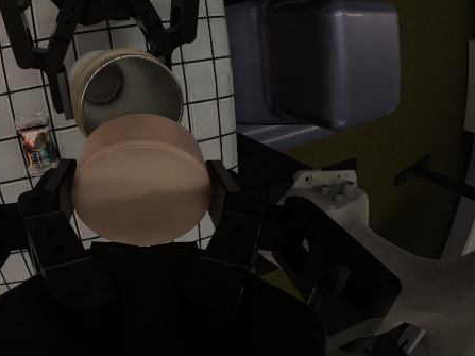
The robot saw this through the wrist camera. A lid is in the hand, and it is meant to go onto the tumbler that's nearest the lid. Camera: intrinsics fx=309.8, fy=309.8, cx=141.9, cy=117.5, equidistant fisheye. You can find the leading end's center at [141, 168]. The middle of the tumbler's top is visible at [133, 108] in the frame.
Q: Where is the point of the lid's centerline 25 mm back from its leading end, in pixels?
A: [141, 202]
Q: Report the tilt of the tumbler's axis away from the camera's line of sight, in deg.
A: 16 deg
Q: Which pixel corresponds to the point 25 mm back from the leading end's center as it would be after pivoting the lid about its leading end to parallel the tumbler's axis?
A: [154, 188]
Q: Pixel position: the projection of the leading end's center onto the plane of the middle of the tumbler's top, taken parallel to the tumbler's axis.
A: [135, 160]
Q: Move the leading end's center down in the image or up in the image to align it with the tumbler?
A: Up
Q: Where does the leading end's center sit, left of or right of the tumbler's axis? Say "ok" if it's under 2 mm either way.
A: ok
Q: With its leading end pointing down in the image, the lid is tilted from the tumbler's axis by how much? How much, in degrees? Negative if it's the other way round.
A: -16
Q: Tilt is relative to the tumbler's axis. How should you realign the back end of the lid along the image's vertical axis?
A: Tilt it up
